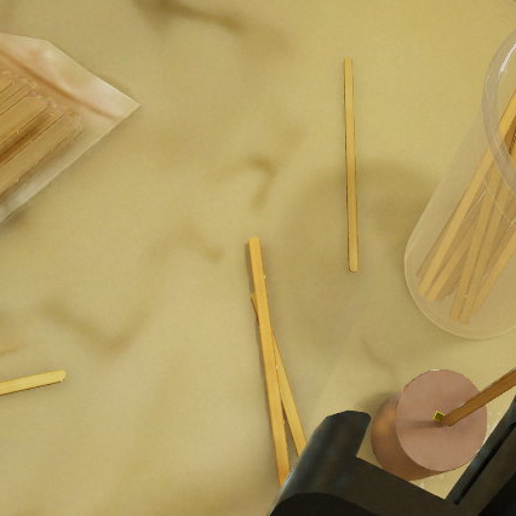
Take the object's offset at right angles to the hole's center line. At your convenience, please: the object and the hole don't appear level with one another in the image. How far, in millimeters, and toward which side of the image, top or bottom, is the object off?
Toward the bottom, 1.9 mm

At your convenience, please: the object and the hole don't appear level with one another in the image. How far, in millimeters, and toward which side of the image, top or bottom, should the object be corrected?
Toward the top, 1.9 mm

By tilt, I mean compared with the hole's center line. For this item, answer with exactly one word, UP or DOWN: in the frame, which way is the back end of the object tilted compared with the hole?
UP
